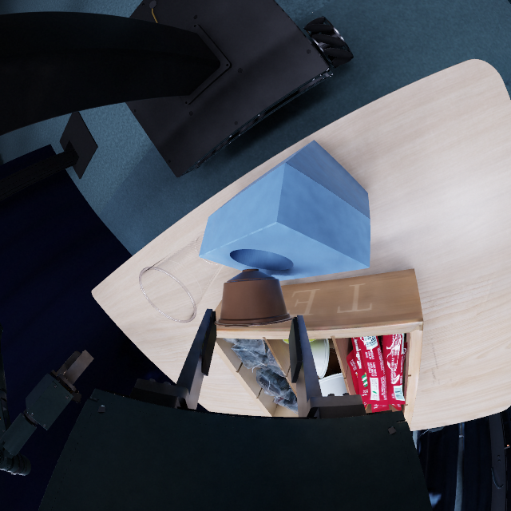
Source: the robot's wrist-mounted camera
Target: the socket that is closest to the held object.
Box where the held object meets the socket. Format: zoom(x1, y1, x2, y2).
zoom(170, 210, 330, 370)
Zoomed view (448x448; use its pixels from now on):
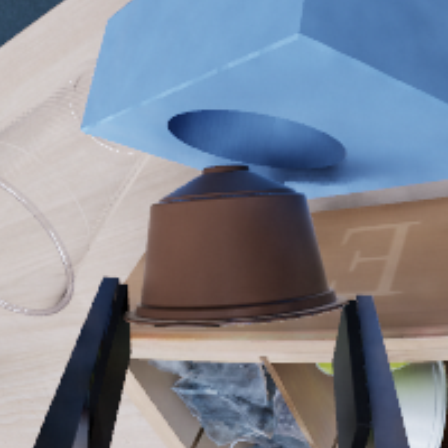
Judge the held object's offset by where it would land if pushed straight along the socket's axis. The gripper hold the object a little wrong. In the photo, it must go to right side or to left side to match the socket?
Right side
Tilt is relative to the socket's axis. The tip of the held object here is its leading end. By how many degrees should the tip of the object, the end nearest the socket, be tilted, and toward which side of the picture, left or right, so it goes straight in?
14° to the right
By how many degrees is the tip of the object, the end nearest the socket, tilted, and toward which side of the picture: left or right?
14° to the left
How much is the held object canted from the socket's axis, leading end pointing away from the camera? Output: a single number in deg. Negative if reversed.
-9
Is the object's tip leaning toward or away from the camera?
It's leaning toward the camera.
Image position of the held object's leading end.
(225, 166)
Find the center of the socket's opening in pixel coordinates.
(256, 142)
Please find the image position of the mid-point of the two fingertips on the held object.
(235, 324)
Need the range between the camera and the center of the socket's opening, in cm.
17.7 cm
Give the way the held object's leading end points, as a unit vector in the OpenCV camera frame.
[-0.08, -0.99, 0.14]
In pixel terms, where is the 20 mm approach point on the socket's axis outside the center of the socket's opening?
(242, 221)
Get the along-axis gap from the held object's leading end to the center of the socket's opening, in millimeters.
7.2 mm
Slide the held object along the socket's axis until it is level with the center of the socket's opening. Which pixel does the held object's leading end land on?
(230, 138)
